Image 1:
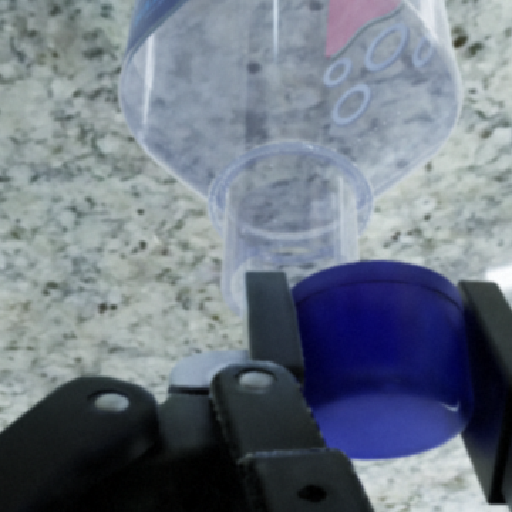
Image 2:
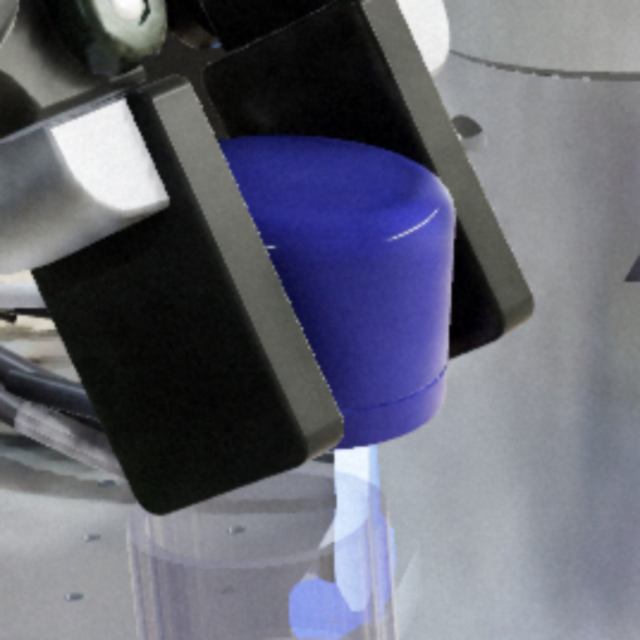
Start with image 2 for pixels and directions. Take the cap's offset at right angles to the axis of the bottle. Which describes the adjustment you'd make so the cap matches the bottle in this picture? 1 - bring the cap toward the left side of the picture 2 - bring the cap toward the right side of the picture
1
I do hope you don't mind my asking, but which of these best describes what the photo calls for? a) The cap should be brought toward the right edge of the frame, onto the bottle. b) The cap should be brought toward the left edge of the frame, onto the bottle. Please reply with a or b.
b
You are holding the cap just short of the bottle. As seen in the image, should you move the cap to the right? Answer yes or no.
No
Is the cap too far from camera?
Yes
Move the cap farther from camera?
No
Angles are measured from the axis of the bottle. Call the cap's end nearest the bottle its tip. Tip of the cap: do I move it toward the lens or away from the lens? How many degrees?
Toward the lens, 3°
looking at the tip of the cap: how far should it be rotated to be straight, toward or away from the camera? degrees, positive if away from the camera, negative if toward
-3°
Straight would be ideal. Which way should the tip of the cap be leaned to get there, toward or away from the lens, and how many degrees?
Toward the lens, 3°
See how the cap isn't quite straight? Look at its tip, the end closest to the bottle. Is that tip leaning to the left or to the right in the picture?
Left
